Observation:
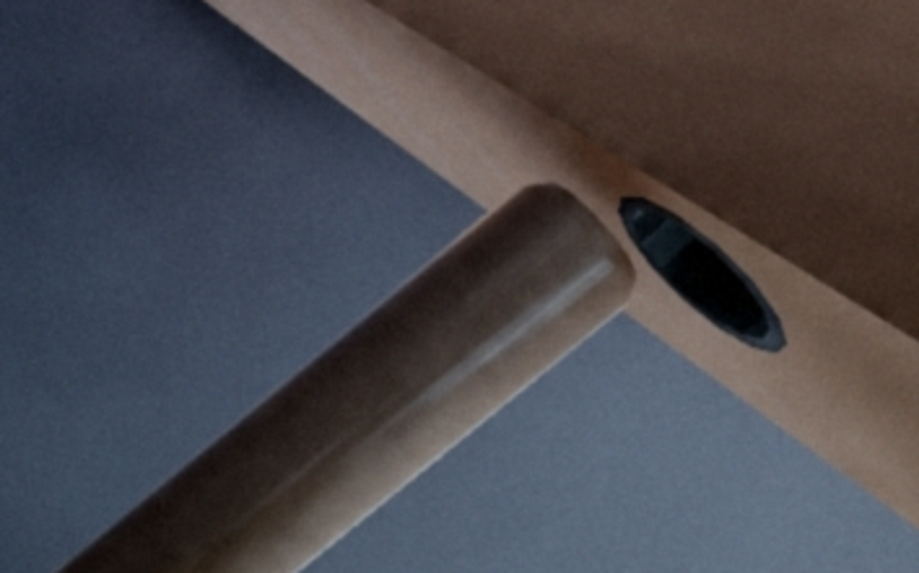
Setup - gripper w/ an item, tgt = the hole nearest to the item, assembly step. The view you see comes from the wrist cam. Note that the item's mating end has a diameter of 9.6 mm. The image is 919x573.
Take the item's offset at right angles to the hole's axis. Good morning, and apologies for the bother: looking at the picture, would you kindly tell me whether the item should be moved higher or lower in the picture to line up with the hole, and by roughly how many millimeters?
Lower, by 6.2 mm

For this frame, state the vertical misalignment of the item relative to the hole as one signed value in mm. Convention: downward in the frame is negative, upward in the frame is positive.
+6.2 mm

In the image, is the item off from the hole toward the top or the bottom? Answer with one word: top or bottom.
top

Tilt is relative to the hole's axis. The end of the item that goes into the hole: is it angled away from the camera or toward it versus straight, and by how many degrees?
Toward the camera, 2°

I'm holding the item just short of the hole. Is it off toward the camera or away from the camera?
It's off toward the camera.

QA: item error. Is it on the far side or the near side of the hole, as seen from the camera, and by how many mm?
Near side, 2.0 mm

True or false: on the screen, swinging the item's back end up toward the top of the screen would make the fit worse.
True

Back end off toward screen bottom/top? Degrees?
Toward screen top, 3°
